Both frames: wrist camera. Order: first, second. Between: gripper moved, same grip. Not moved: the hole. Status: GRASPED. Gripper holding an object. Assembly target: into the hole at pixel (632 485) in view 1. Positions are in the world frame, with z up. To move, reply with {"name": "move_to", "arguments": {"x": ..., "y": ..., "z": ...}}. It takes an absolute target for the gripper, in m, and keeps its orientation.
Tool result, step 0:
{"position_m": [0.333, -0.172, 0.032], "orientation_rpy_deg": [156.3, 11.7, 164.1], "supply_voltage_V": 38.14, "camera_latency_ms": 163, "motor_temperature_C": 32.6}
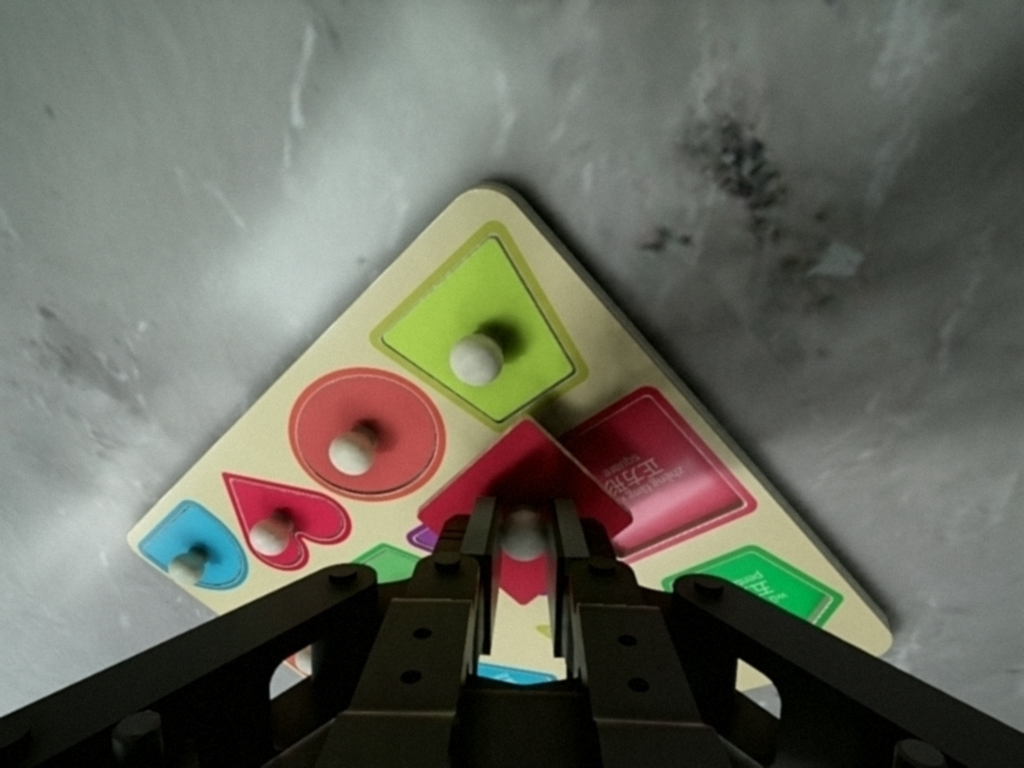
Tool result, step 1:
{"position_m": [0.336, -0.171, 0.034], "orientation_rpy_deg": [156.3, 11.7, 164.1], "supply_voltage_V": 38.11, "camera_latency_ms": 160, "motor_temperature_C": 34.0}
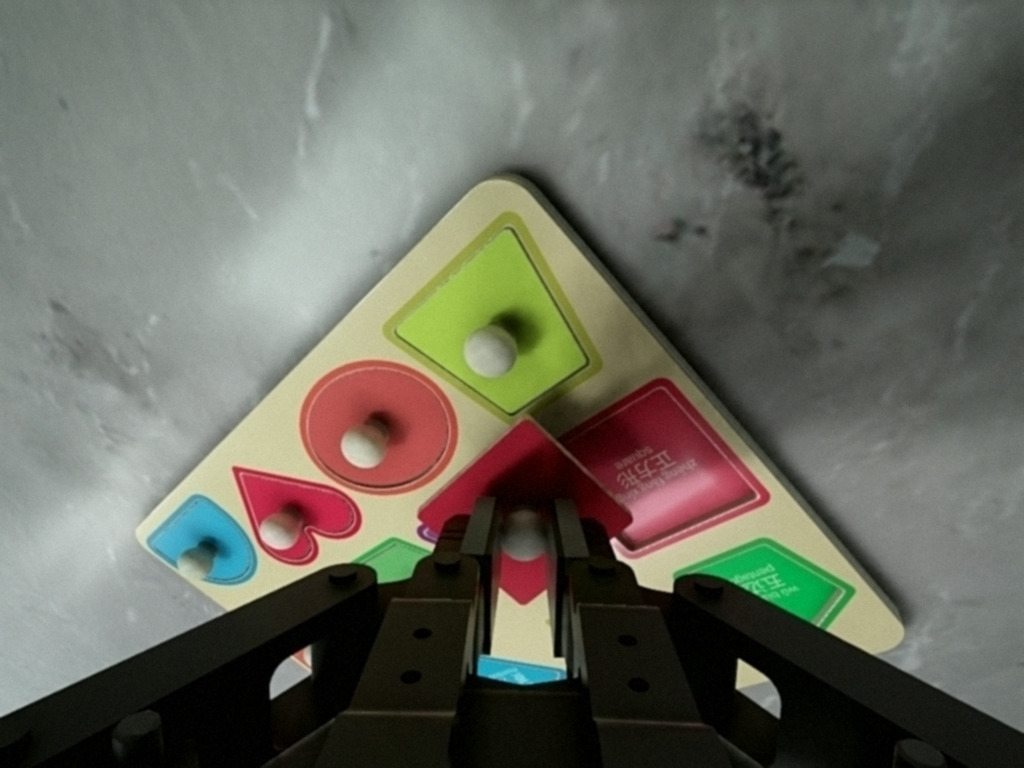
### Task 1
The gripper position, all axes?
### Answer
[0.336, -0.171, 0.034]

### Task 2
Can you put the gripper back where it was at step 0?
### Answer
{"name": "move_to", "arguments": {"x": 0.333, "y": -0.172, "z": 0.032}}
